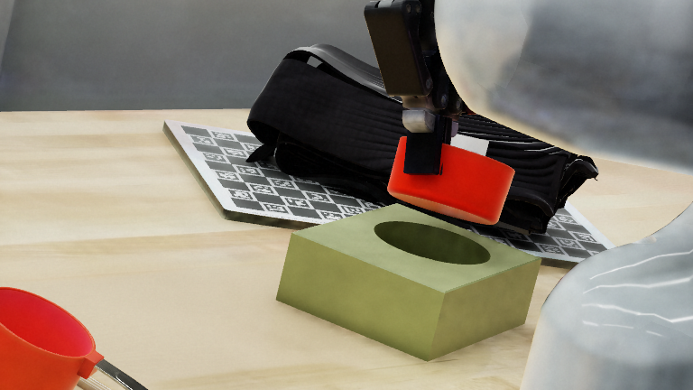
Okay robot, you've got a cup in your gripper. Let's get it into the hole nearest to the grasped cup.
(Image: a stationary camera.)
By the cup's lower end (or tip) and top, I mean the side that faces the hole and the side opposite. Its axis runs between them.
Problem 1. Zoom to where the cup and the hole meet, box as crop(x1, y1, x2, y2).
crop(330, 140, 530, 340)
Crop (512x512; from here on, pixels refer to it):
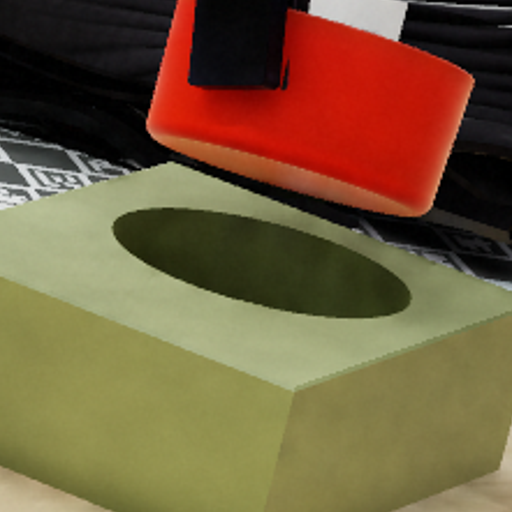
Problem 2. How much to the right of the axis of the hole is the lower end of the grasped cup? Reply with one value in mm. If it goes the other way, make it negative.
0.4
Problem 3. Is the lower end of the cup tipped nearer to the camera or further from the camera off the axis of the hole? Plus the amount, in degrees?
20 degrees nearer
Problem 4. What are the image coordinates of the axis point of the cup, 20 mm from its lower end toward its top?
(309, 96)
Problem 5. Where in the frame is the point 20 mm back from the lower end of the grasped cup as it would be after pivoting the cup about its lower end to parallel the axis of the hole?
(305, 97)
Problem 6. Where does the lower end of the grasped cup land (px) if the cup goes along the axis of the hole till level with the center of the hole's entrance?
(265, 253)
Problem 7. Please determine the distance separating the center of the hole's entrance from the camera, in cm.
160.3 cm
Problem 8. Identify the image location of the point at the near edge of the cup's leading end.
(290, 164)
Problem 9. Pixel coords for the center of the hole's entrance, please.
(261, 262)
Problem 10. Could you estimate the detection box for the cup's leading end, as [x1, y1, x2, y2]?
[145, 133, 425, 219]
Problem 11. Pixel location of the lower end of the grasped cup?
(285, 176)
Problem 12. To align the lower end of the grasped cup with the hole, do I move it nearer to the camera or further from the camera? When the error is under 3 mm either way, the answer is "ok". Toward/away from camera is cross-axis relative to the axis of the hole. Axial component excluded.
nearer
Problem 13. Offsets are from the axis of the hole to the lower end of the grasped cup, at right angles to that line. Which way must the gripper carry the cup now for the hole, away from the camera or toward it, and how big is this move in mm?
Toward the camera, 8.3 mm.
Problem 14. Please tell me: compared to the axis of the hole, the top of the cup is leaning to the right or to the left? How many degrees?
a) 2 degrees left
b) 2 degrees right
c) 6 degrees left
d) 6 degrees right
b
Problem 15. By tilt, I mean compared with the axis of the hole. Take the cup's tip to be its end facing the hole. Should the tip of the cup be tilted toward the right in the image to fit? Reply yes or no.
yes
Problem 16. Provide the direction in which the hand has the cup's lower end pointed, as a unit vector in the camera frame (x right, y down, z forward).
[-0.29, 0.95, -0.08]
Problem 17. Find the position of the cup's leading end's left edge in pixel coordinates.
(145, 135)
